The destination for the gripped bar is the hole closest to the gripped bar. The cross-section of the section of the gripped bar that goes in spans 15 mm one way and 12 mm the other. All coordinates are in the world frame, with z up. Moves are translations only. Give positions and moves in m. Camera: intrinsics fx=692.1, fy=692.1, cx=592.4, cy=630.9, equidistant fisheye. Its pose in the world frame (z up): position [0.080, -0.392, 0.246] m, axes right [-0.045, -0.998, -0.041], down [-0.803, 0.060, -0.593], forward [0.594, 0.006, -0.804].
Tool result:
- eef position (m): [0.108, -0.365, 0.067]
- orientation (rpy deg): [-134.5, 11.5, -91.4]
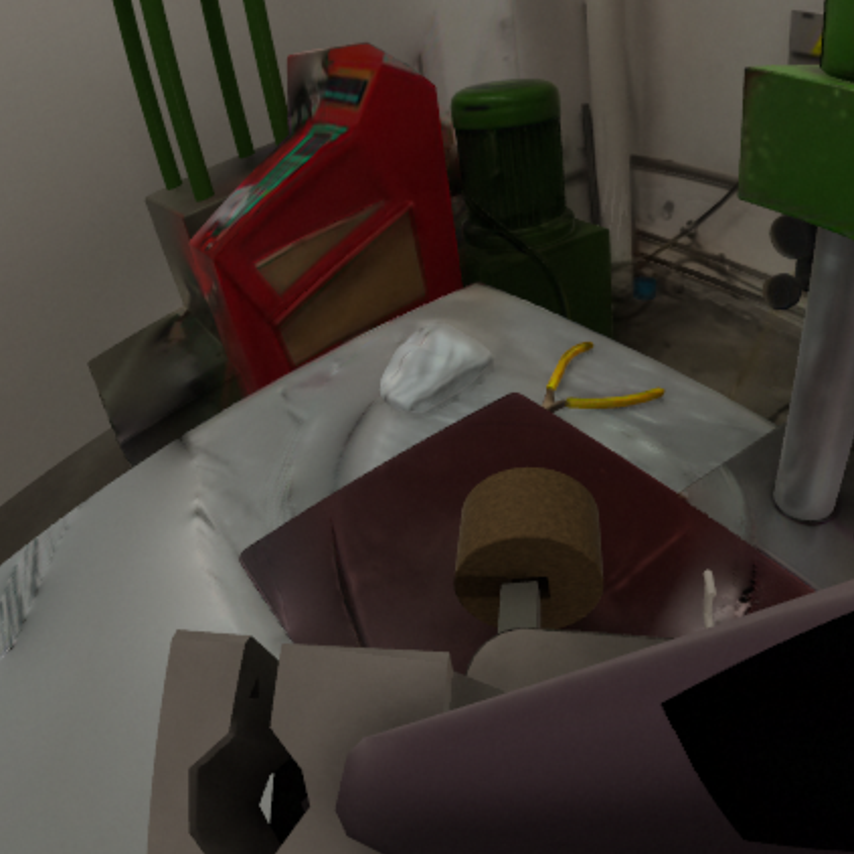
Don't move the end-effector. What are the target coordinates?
[0.108, -0.365, 0.067]
